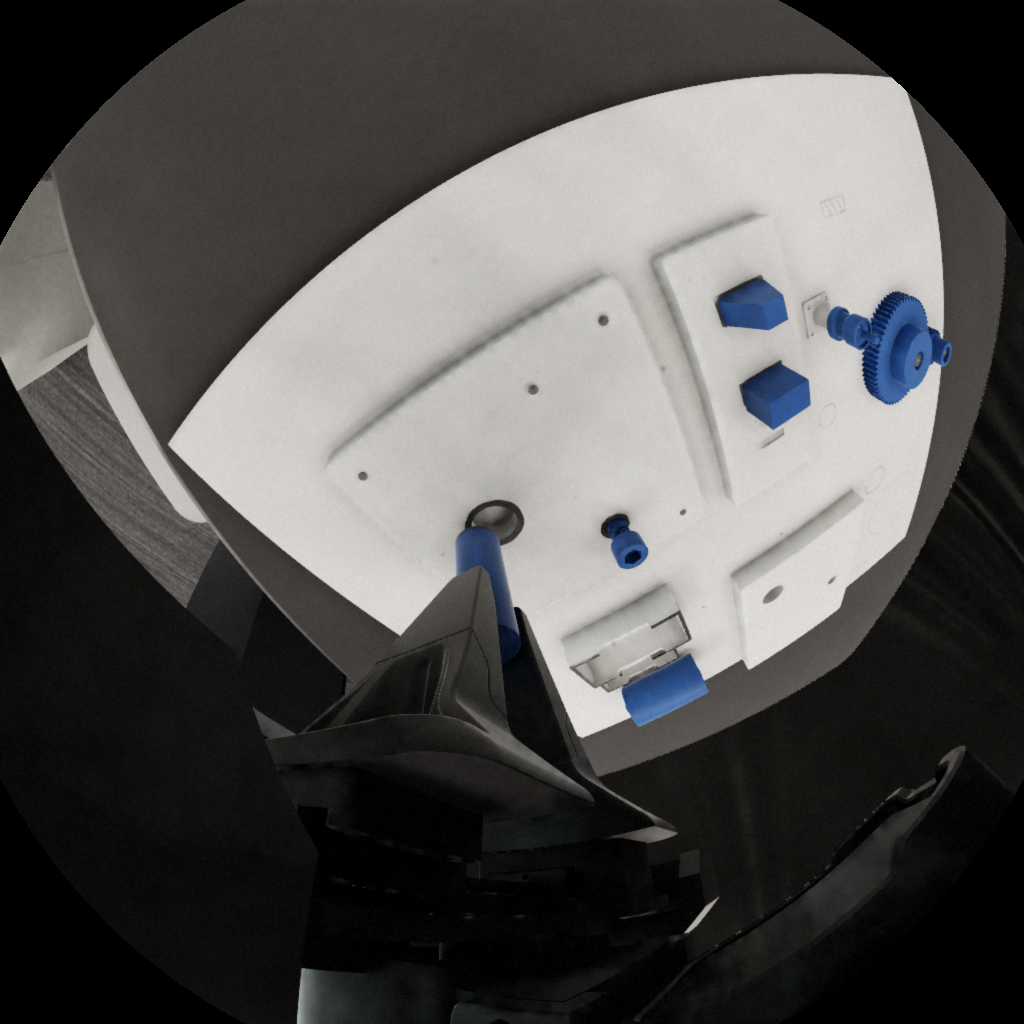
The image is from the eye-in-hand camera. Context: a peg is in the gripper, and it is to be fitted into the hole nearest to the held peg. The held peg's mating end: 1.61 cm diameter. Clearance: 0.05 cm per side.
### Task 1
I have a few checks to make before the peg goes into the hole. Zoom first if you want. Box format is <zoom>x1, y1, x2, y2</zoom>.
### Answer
<zoom>410, 480, 540, 610</zoom>
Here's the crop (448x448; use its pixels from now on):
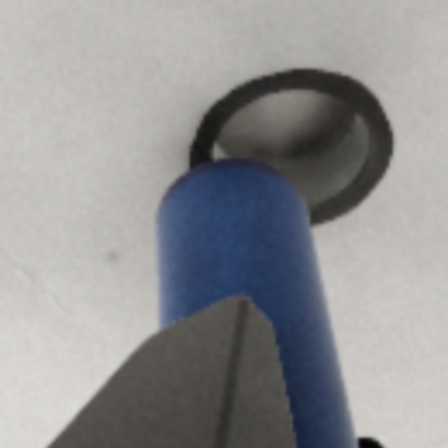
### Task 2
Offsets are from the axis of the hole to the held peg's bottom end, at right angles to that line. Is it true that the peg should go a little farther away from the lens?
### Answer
No
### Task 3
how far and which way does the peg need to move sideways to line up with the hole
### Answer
7.5 mm right
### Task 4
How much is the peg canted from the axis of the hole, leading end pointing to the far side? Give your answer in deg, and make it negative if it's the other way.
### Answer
9
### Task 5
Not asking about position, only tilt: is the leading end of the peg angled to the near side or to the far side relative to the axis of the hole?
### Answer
Far side
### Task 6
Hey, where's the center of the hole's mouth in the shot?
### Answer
[291, 155]
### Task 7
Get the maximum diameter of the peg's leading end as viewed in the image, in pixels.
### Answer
153
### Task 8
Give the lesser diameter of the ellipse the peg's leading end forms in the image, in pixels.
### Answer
129
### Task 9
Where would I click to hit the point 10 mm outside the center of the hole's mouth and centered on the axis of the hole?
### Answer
[305, 216]
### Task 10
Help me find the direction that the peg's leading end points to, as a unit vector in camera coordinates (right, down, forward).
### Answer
[-0.14, -0.46, 0.87]
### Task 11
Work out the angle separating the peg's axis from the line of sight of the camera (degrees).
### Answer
33
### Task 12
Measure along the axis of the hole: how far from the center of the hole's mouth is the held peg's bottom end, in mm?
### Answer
6.1 mm
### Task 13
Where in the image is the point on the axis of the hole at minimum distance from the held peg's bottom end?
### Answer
[299, 191]
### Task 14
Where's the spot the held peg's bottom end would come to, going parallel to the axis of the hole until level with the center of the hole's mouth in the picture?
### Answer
[226, 184]
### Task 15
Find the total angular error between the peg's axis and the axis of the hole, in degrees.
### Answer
9
